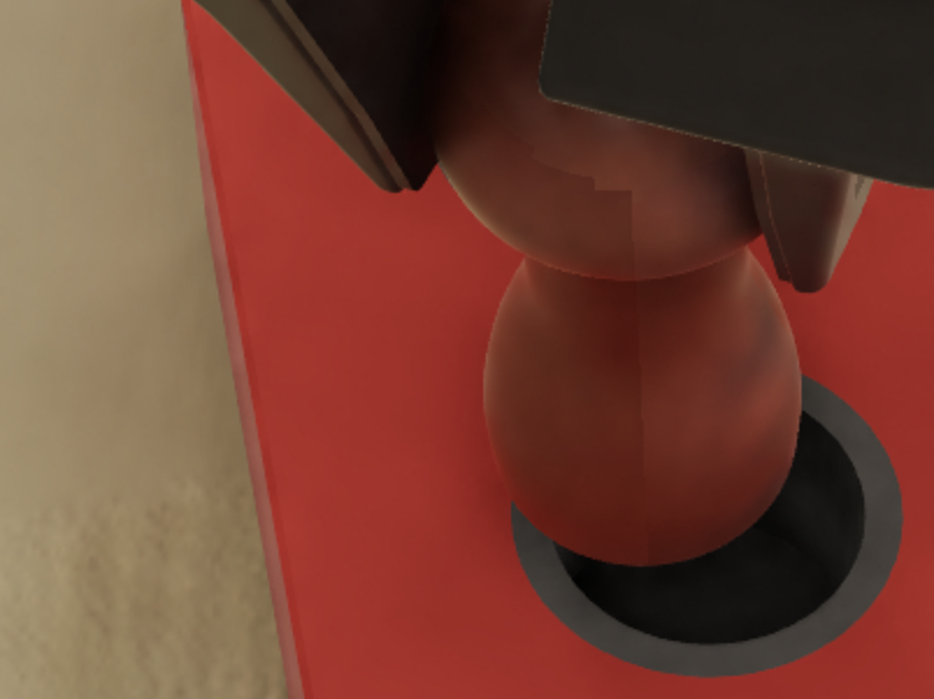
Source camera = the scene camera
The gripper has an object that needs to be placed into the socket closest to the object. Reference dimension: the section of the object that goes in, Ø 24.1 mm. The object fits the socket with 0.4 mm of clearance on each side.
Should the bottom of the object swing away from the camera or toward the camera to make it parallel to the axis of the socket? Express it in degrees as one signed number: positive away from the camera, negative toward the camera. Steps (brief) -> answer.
If it were straight, the object would be seen about 35° from end-on
It's seen about 29° from end-on
Its upper end leans 35 - 29 = 6° toward the camera, so its bottom points away from the camera
Answer: -6
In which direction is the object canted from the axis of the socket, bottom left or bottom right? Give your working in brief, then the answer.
Bottom at (644, 436)
30 mm back along its center line: (634, 230)
If it were straight, that would be at (649, 197)
The difference has a component of 14.3 px left
At about 14.0 px/mm, that's 14.3 / 14.0 = 1.0 mm
Its upper end leans asin(1.0 / 30) = 2° that way, so its bottom points right
Answer: right
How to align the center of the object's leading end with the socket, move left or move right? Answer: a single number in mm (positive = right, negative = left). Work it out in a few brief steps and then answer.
Bottom at (644, 436), socket at (707, 510)
Gap along the axis ≈ 8.2 mm
Pushed straight in, it lands at (643, 495)
Its miss has a component of 64.3 px left
Scale that way ≈ 12.71 px/mm
Offset = 64.3 / 12.71 = 5.1 mm
Answer: 5.1
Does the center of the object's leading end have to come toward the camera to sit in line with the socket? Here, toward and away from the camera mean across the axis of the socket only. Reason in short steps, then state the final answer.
Bottom at (644, 436), socket at (707, 510)
Gap along the axis ≈ 8.2 mm
Pushed straight in, it lands at (643, 495)
Its miss has a component of 13.5 px away from the camera
Scale that way ≈ 10.48 px/mm
Offset = 13.5 / 10.48 = 1.3 mm
Answer: yes
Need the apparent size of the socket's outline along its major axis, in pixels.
316 px
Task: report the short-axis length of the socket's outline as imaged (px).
260 px
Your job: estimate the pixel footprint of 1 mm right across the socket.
12.7
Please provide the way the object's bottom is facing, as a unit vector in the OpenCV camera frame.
[-0.05, 0.48, 0.87]
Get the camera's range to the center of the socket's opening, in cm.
34.9 cm
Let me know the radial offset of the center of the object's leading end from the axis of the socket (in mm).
5.2 mm
